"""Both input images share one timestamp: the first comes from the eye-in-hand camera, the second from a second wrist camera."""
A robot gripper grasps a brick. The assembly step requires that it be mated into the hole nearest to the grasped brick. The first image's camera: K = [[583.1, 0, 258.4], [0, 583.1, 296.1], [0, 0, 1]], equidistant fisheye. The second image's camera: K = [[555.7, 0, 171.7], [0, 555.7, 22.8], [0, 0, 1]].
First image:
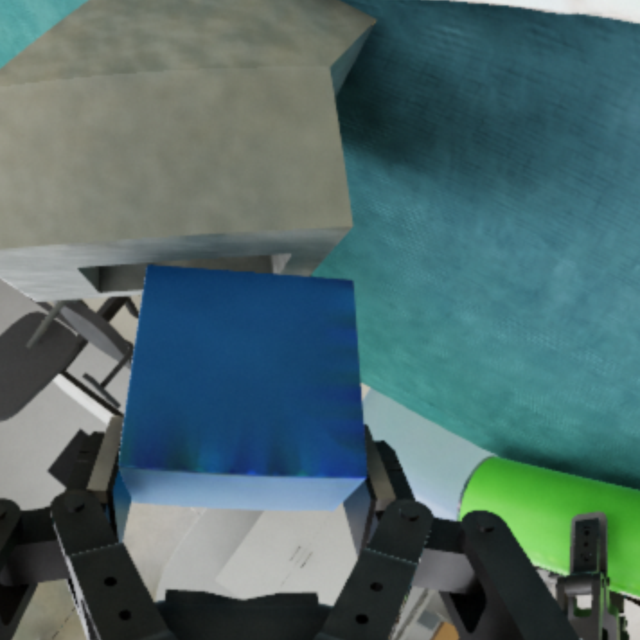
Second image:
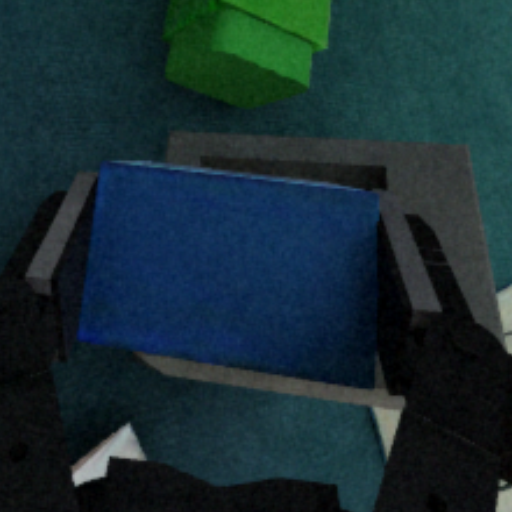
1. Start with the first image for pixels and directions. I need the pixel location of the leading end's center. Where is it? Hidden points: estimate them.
[246, 305]
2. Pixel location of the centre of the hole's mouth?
[185, 274]
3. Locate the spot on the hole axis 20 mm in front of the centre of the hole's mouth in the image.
[189, 332]
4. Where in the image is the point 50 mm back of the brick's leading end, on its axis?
[242, 451]
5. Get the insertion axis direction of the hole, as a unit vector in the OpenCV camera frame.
[-0.09, -0.98, 0.17]
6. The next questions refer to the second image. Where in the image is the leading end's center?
[226, 231]
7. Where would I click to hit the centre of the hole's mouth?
[287, 218]
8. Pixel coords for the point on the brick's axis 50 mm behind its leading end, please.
[224, 256]
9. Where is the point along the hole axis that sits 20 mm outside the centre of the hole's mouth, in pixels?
[285, 196]
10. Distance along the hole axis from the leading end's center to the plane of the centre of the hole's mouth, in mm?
14.0 mm
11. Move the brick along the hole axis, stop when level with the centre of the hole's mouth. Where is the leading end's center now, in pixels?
[230, 244]
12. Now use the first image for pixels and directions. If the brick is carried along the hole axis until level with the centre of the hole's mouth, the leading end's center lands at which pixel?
[242, 264]
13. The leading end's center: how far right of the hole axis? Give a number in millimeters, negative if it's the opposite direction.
19.4
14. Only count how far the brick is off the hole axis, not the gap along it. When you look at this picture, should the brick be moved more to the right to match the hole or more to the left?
left
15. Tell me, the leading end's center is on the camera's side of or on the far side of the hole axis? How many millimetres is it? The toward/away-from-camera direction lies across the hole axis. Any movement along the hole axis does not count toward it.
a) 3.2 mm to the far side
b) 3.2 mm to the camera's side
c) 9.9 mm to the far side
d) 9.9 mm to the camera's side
d
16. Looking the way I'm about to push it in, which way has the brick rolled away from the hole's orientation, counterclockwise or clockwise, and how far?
Clockwise, 2°.
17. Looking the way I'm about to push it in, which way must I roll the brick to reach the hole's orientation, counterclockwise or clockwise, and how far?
Counterclockwise, 2°.
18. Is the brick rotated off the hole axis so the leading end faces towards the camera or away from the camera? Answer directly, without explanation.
Away
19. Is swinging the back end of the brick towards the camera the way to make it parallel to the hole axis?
No
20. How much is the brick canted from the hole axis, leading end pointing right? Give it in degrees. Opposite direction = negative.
6
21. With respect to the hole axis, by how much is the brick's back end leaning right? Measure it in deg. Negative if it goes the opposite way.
-6
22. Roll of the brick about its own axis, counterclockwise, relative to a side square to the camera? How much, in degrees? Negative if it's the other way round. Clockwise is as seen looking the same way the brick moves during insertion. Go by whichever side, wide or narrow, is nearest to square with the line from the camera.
-5
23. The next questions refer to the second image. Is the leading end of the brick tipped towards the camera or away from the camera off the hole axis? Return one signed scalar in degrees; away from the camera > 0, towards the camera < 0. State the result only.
25
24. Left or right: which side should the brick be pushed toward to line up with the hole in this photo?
right
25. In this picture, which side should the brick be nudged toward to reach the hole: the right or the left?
It should be nudged toward the right.
